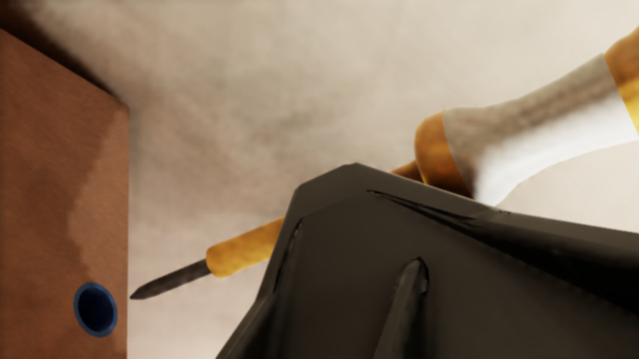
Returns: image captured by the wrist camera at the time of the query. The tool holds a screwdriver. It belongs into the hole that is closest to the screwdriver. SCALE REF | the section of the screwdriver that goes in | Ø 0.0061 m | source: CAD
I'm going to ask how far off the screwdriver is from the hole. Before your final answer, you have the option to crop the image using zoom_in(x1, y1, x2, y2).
zoom_in(20, 99, 280, 359)
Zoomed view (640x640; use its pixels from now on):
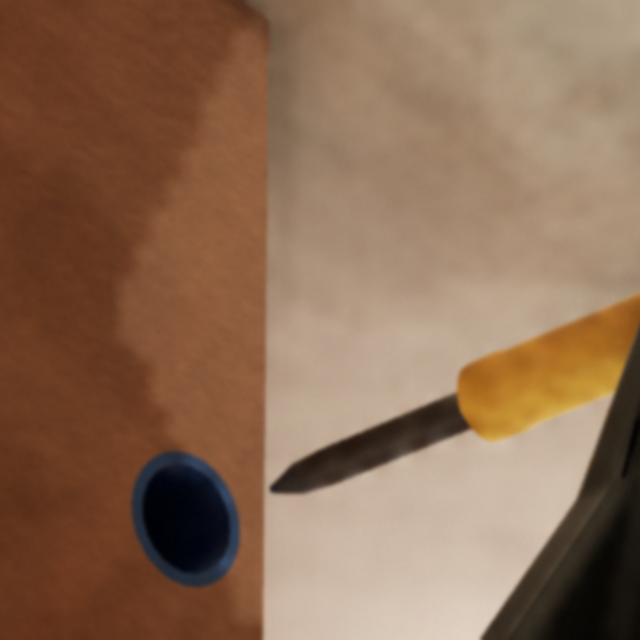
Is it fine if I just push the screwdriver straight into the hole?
Yes. It's lined up and straight, so slide it straight in.
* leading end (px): (272, 489)
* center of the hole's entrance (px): (187, 518)
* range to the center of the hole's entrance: 14.8 cm
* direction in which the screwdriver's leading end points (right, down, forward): [-0.83, 0.37, 0.41]
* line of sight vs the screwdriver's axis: 49°
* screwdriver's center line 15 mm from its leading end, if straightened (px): (420, 428)
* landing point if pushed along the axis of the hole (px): (185, 525)
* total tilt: 0°
